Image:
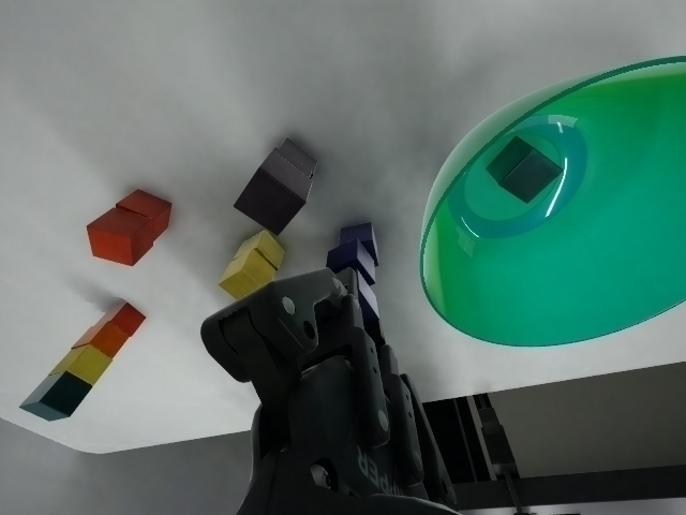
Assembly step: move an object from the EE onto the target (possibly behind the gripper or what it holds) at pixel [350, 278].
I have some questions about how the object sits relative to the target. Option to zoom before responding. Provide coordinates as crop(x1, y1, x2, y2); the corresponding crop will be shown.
crop(280, 210, 390, 320)
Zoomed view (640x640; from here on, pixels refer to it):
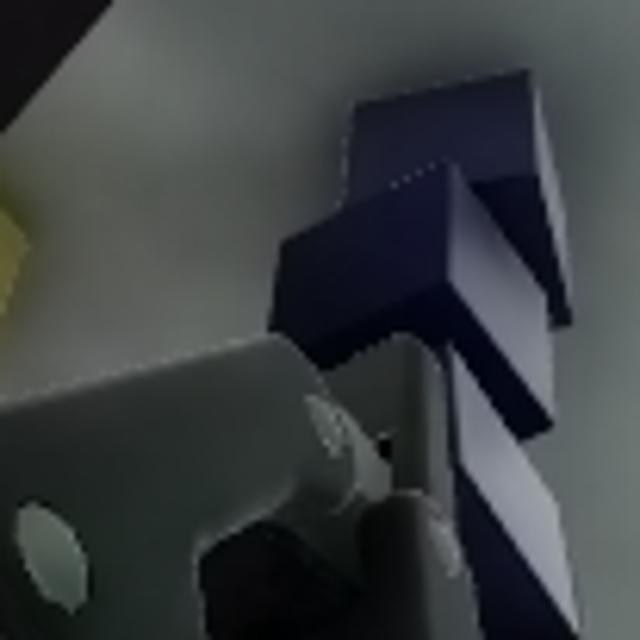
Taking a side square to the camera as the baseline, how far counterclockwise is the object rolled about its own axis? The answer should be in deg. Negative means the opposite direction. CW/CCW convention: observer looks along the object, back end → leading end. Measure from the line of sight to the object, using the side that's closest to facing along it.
+29
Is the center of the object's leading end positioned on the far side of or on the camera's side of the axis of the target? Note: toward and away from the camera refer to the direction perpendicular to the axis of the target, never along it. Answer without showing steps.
Far side
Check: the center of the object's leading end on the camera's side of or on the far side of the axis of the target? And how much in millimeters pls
4.7 mm to the far side
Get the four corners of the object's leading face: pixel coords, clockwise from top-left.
(255, 440), (448, 337), (558, 505), (371, 598)
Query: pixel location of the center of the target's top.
(409, 400)
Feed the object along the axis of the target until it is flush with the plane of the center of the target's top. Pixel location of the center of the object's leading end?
(409, 430)
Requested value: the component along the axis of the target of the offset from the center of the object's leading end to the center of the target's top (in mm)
7.2
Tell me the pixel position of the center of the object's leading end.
(408, 473)
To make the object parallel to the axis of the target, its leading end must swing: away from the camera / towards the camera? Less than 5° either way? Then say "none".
Towards
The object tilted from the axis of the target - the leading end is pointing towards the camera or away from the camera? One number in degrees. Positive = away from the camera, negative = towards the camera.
+11
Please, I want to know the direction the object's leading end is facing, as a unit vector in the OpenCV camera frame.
[0.00, -0.44, 0.90]
